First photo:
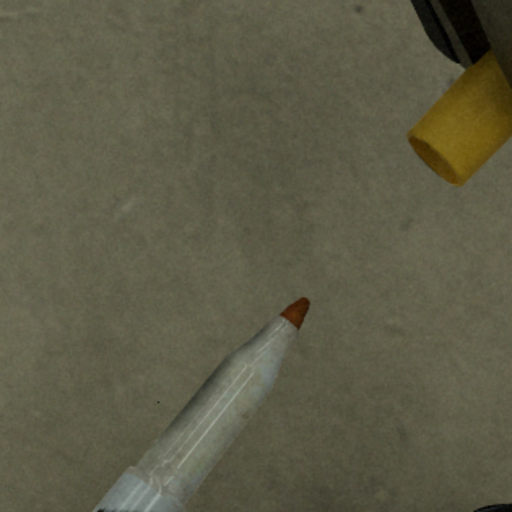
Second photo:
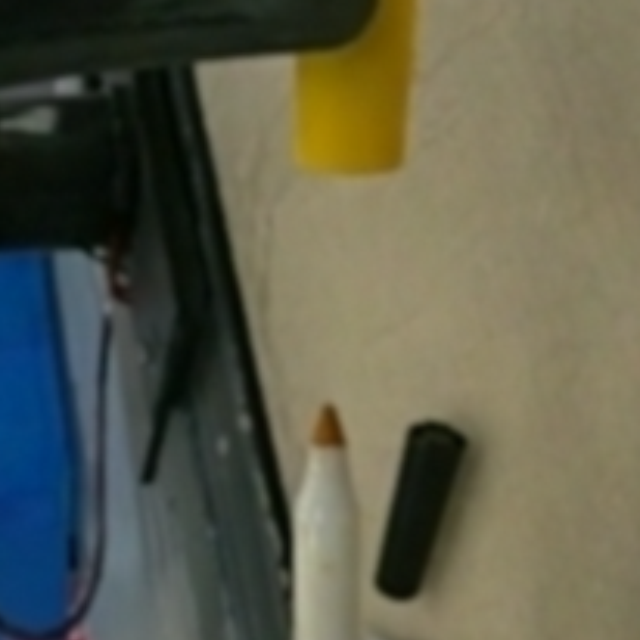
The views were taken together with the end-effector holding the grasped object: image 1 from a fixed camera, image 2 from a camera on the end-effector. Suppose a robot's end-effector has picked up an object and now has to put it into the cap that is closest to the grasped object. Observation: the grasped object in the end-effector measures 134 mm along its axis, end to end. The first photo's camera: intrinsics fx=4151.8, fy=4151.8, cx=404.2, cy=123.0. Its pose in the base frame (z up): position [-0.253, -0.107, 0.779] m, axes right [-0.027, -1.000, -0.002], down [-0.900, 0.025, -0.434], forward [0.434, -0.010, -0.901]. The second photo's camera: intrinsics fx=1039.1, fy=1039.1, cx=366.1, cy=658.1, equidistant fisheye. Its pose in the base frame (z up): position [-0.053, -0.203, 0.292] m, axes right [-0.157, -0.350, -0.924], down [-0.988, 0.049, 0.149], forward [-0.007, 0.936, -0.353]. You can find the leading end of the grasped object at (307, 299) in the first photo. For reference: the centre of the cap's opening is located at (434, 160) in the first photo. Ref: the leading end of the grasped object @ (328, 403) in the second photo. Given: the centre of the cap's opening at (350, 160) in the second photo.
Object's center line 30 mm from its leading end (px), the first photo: (174, 467)
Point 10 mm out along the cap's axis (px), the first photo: (385, 210)
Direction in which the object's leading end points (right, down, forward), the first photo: [0.60, -0.75, 0.27]
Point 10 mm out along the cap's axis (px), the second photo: (348, 252)
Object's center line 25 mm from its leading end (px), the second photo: (329, 592)
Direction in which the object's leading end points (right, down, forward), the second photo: [0.02, -0.79, -0.61]
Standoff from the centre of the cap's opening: 27.1 mm
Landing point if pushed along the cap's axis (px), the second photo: (332, 166)
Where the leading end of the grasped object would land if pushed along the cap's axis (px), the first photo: (440, 160)
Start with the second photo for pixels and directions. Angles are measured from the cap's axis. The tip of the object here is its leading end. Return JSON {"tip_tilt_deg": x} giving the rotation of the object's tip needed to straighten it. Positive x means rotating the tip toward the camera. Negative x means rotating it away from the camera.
{"tip_tilt_deg": 6}
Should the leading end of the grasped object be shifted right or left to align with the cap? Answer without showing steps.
Right
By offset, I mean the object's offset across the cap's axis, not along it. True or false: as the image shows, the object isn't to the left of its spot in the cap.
False
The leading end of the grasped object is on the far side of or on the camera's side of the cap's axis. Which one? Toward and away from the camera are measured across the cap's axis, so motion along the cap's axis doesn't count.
Camera's side
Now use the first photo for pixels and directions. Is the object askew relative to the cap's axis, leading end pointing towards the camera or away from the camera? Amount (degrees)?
Away, 3°
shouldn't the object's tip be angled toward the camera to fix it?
yes
